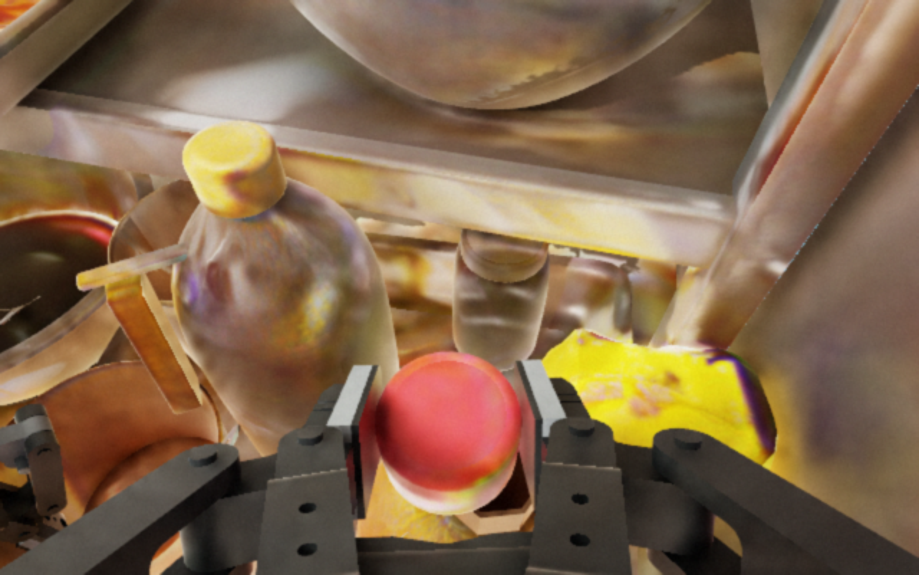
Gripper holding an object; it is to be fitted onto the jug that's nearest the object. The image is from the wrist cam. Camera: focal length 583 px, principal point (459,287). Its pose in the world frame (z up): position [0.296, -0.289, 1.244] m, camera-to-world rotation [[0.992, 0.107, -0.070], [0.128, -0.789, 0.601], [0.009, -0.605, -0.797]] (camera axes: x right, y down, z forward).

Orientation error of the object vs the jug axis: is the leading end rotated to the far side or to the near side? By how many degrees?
1° to the far side
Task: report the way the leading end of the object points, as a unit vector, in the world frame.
[0.00, 0.01, -1.00]
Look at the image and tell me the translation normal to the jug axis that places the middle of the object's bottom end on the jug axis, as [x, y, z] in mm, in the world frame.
[12.6, -0.4, 0.0]
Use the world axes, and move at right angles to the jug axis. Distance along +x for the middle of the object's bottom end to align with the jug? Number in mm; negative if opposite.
12.6
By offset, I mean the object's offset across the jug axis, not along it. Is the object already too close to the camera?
No
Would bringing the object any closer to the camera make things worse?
No
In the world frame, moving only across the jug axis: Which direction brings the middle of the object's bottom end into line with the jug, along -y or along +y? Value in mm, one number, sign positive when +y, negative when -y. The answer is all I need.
-0.4
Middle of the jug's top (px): (495,462)
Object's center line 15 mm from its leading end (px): (449,424)
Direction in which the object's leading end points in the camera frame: [0.00, 0.59, 0.80]
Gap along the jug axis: 6.2 mm
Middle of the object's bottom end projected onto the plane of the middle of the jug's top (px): (449,455)
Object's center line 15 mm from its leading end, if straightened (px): (449,423)
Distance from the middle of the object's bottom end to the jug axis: 12.6 mm
